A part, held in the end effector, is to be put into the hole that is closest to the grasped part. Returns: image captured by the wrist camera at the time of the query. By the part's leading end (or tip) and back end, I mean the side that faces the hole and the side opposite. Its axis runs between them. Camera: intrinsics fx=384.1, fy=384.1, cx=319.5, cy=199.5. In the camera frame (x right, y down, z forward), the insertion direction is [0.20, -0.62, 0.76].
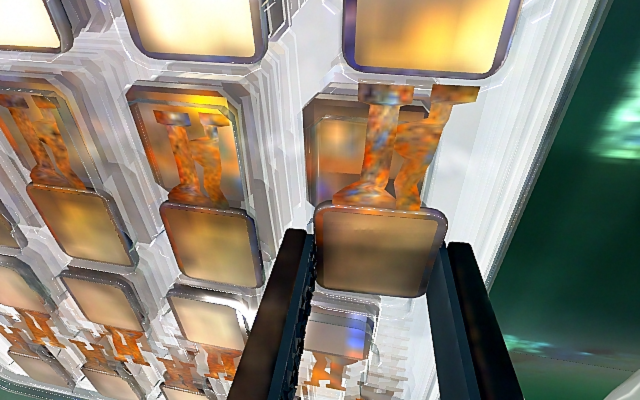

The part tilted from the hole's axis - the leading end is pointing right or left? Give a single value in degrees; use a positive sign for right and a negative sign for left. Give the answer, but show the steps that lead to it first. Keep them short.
Leading end at [374, 250]
10 mm back along its center line: [373, 279]
If it were straight, that would be at [371, 277]
The difference has a component of 2.6 px right
At about 3.81 px/mm, that's 2.6 / 3.81 = 0.7 mm
Its back end leans asin(0.7 / 10) = 4° that way, so its leading end points left
Final answer: -4

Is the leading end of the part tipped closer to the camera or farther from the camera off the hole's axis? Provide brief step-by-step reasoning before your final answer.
Leading end at [374, 250]
10 mm back along its center line: [373, 279]
If it were straight, that would be at [371, 277]
The difference has a component of 2.0 px farther from the camera
At about 2.44 px/mm, that's 2.0 / 2.44 = 0.8 mm
Its back end leans asin(0.8 / 10) = 5° that way, so its leading end points closer to the camera
Final answer: Closer
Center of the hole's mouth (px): [363, 237]
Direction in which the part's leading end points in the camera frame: [0.13, -0.69, 0.71]
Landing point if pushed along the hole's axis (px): [376, 238]
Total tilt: 6°
